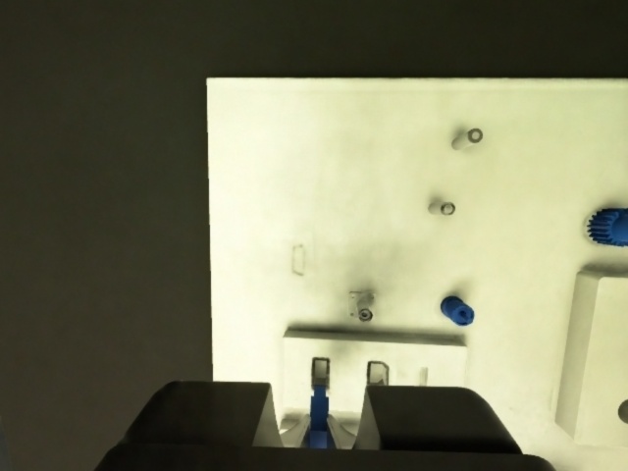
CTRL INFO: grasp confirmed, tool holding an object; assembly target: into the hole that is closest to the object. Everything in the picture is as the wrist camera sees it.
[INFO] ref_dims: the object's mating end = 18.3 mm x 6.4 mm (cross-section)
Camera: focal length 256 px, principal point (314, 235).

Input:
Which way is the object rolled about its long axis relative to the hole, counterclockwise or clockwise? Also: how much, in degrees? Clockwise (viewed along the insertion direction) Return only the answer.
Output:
clockwise, 1°

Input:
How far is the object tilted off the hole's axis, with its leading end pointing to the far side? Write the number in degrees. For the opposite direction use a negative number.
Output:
1

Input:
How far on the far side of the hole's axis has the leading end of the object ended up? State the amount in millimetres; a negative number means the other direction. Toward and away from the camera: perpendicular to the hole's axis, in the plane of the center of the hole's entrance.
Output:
2

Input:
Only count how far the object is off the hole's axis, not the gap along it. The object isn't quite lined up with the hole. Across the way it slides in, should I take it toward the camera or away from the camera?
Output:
toward

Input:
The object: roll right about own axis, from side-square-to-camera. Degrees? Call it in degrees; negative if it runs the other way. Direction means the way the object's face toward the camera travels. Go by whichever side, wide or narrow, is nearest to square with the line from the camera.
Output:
1

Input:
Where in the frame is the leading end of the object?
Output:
(319, 399)

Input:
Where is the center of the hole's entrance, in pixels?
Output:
(320, 374)

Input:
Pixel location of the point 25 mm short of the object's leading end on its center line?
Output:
(318, 437)

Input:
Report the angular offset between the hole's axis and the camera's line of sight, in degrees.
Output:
35°

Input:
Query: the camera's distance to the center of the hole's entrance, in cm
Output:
18.9 cm

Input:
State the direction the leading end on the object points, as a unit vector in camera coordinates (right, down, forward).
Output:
[0.04, -0.09, 1.00]

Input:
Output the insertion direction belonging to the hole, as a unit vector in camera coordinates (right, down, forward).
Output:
[0.05, -0.11, 0.99]

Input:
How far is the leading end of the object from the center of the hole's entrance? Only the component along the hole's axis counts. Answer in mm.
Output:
19 mm

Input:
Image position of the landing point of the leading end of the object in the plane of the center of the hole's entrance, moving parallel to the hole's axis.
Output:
(320, 377)
